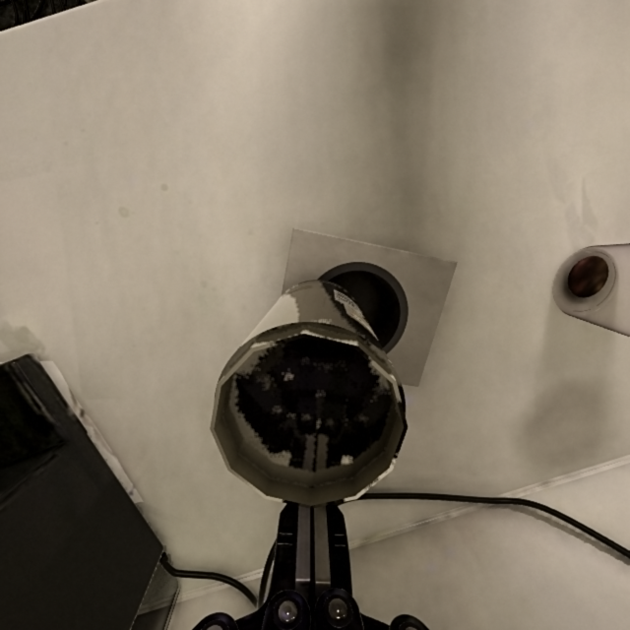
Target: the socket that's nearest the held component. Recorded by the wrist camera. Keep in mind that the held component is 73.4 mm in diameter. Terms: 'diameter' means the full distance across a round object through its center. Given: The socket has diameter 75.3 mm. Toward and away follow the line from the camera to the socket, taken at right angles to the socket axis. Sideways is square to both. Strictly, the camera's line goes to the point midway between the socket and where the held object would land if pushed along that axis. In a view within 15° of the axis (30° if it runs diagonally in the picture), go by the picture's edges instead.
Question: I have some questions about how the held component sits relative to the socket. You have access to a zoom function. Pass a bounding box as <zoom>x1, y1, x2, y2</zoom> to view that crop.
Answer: <zoom>170, 180, 470, 480</zoom>
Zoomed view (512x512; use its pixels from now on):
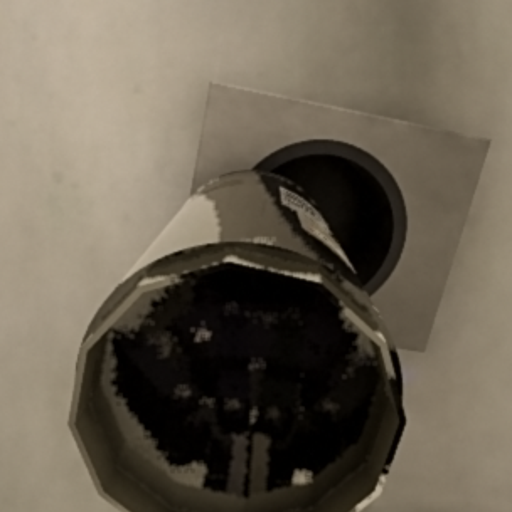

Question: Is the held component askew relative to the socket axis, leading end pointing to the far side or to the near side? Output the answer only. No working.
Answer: far side

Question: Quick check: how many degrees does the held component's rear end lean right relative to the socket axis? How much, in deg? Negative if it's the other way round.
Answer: -5

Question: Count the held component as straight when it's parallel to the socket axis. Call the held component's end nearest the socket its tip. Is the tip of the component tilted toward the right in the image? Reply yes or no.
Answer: yes

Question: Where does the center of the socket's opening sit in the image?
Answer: x=317, y=232

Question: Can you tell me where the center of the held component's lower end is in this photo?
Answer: x=250, y=248

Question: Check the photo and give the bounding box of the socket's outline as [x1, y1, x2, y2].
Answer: [239, 153, 393, 304]

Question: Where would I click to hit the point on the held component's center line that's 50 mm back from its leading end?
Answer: x=247, y=285

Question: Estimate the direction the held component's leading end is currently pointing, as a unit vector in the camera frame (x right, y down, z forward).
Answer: [0.03, -0.24, 0.97]

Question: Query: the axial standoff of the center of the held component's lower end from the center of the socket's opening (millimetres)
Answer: 6.6 mm

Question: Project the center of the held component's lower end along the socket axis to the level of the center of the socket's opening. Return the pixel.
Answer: x=249, y=244
